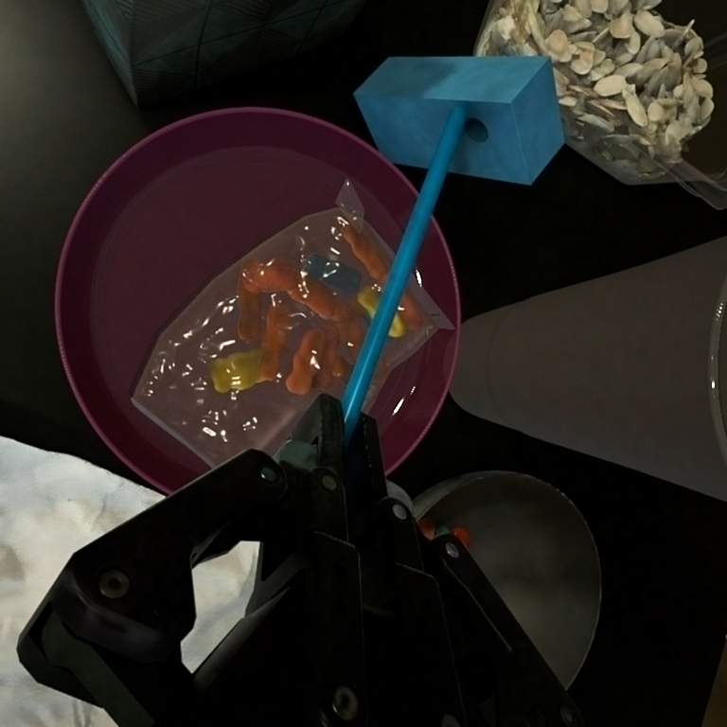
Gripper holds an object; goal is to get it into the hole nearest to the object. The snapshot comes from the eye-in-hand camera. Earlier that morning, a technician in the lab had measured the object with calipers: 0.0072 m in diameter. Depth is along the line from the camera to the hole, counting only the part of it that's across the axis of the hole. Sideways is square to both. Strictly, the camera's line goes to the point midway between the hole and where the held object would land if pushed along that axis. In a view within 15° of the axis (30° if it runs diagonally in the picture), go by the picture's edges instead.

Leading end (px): [459, 111]
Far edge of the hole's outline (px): [469, 137]
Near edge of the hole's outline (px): [482, 123]
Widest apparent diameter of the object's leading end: 17 px
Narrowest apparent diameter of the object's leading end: 13 px
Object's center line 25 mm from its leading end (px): [442, 159]
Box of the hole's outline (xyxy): [464, 117, 488, 142]
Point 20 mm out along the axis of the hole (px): [449, 161]
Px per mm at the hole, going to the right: 2.4
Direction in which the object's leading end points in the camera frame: [0.33, -0.89, 0.31]
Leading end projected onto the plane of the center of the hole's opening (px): [463, 107]
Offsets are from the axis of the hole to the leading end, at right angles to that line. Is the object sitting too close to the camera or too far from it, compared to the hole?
Too close
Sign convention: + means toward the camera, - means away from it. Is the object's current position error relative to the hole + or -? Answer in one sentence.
The error is +.
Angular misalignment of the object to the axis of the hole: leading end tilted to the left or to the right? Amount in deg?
17° left
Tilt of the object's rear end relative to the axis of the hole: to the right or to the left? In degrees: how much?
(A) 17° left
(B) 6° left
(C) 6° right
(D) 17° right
D
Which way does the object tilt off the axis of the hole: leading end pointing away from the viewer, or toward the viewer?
Away
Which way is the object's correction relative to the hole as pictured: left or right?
Right
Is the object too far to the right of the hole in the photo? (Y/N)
N
